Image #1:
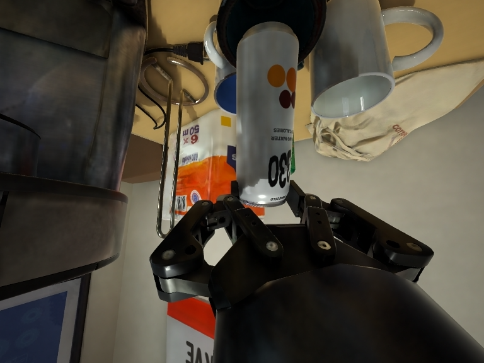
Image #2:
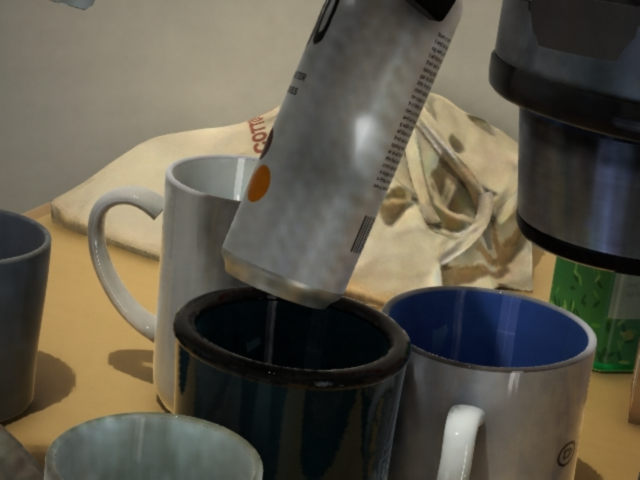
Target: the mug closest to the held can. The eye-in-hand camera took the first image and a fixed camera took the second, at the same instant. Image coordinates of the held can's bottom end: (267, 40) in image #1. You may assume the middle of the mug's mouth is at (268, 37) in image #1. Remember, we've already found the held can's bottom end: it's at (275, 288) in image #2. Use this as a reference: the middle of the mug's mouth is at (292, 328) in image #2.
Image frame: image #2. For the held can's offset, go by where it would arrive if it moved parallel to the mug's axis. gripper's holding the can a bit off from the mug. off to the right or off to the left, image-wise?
to the left
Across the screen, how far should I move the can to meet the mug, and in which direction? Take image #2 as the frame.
9 mm to the right
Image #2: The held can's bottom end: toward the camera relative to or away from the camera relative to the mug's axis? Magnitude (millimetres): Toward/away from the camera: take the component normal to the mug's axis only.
toward, 12 mm
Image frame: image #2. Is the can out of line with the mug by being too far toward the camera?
Yes
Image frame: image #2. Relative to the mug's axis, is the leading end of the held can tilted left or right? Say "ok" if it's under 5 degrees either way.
left
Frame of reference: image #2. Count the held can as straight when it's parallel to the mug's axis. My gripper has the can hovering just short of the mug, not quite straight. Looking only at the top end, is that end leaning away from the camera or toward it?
Away from the camera.
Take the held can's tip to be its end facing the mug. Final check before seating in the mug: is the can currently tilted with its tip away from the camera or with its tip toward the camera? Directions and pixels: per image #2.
It is tilted with its tip 13° toward the camera.
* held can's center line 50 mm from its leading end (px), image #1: (266, 100)
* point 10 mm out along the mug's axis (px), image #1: (268, 45)
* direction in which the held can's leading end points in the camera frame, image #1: [0.00, -0.98, -0.17]
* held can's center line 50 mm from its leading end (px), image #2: (318, 178)
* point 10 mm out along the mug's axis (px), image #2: (295, 306)
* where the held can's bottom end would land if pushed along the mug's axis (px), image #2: (269, 336)
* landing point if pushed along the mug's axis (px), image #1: (266, 20)
